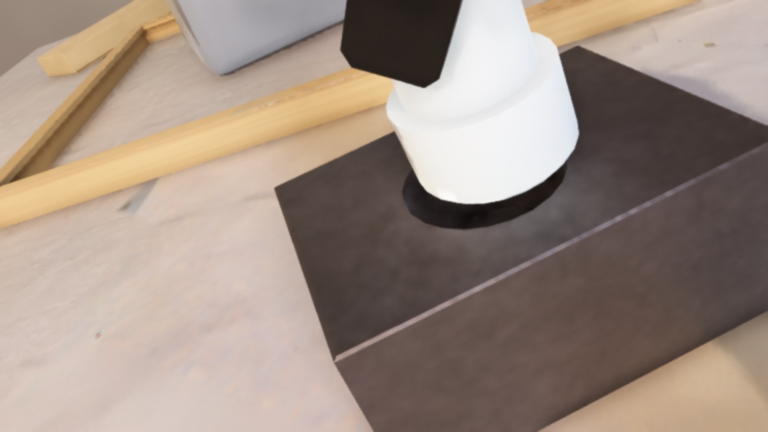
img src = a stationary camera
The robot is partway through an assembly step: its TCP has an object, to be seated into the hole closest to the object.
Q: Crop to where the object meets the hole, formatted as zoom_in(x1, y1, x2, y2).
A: zoom_in(310, 0, 680, 370)
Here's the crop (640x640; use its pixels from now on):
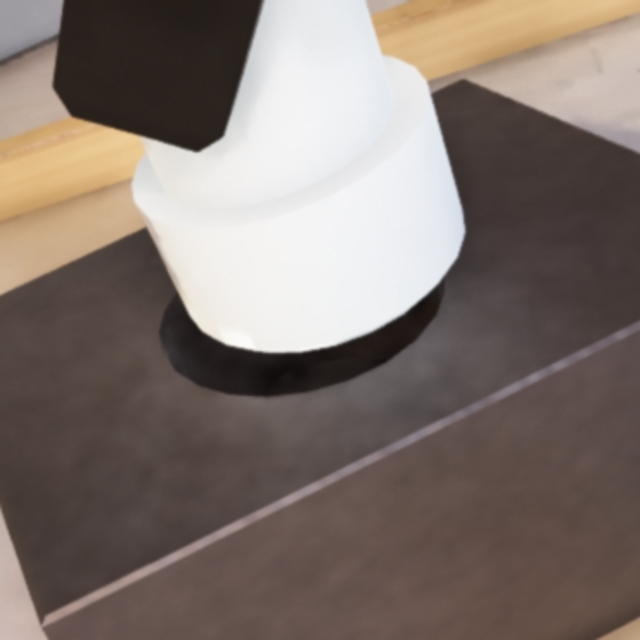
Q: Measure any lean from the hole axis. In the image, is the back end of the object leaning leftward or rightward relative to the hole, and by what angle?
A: Leftward, 5°
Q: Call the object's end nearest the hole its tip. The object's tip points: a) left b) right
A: b
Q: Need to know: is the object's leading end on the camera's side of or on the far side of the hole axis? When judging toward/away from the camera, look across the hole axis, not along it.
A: Camera's side
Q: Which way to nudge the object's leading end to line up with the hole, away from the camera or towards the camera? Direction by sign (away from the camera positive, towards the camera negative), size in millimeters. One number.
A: 0.9
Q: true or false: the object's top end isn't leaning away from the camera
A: true
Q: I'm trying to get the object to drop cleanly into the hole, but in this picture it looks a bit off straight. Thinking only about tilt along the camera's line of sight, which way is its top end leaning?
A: Toward the camera
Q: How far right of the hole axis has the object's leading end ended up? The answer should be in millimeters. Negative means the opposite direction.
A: 4.6
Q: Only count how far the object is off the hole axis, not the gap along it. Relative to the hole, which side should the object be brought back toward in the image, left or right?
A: Left
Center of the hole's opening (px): (295, 301)
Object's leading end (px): (322, 266)
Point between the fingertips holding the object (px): (174, 50)
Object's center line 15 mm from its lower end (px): (287, 171)
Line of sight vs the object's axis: 56°
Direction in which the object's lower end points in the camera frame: [0.40, 0.72, 0.57]
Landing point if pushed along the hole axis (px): (330, 296)
